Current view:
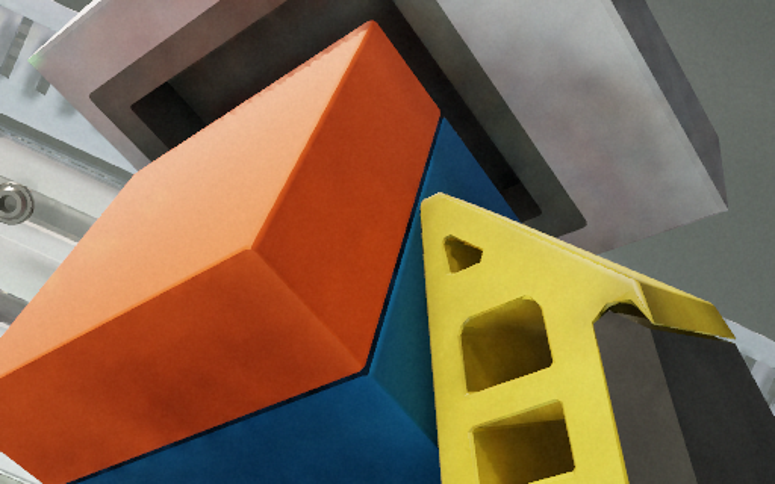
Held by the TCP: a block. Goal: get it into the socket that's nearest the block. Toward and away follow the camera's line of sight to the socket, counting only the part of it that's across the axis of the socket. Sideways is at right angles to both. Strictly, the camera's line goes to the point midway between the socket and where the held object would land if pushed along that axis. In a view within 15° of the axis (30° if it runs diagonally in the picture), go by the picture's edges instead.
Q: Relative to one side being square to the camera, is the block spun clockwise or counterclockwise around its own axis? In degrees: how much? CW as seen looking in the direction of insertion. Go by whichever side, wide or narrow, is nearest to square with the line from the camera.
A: clockwise, 34°
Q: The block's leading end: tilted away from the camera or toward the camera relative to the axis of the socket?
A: away
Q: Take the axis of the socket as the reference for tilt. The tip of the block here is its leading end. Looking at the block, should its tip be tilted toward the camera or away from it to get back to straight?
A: toward
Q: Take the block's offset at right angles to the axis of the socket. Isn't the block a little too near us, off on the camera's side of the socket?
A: No
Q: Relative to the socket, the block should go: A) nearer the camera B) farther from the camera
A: A
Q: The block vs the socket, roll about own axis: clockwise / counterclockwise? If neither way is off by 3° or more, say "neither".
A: neither
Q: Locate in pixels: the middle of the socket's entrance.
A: (332,159)
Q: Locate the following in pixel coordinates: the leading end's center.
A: (344,223)
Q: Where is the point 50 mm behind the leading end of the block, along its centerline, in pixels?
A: (252,449)
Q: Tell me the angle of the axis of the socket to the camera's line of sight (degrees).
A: 40°
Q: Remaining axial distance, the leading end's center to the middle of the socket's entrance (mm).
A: 12.0 mm
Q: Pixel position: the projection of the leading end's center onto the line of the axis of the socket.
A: (314,199)
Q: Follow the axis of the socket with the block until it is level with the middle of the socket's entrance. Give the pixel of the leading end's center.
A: (360,183)
